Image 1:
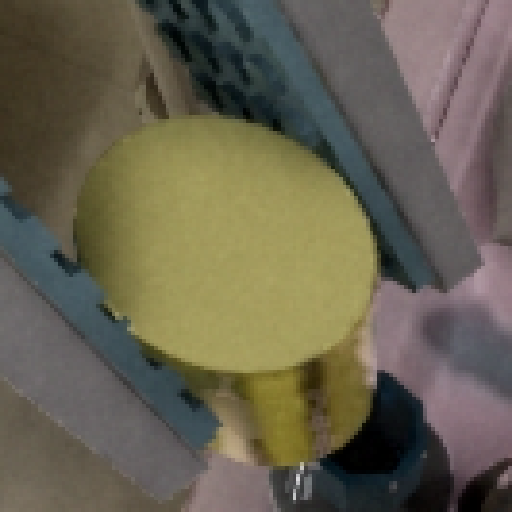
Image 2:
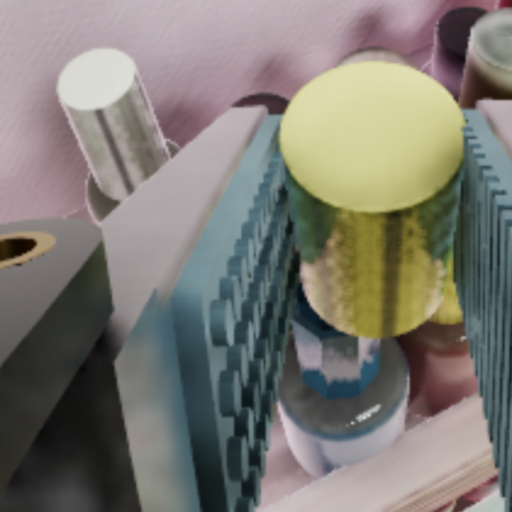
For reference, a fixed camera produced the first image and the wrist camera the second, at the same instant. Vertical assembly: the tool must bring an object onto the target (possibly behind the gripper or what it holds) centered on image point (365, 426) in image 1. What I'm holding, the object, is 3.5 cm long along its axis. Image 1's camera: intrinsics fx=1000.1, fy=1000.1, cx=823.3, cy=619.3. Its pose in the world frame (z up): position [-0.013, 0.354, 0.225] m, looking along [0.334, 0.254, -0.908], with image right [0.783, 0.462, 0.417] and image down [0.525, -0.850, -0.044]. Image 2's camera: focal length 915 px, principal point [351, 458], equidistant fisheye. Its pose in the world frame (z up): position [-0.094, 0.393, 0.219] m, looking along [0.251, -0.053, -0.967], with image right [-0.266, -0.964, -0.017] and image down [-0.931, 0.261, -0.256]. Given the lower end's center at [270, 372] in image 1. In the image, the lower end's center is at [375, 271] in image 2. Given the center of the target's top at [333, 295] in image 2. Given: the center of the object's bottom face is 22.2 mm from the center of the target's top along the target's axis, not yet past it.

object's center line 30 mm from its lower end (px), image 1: [240, 268]
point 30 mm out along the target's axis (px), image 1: [365, 364]
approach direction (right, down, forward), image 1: [-0.42, 0.04, 0.91]
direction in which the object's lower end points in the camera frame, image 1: [-0.42, 0.06, 0.91]
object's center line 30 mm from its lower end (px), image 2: [373, 156]
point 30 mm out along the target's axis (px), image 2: [326, 204]
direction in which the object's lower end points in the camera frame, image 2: [0.03, 0.25, 0.97]
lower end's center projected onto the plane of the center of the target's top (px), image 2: [374, 331]
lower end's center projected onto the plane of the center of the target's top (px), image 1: [285, 418]

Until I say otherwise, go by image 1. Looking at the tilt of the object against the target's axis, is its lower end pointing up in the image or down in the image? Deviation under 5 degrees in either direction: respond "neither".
neither
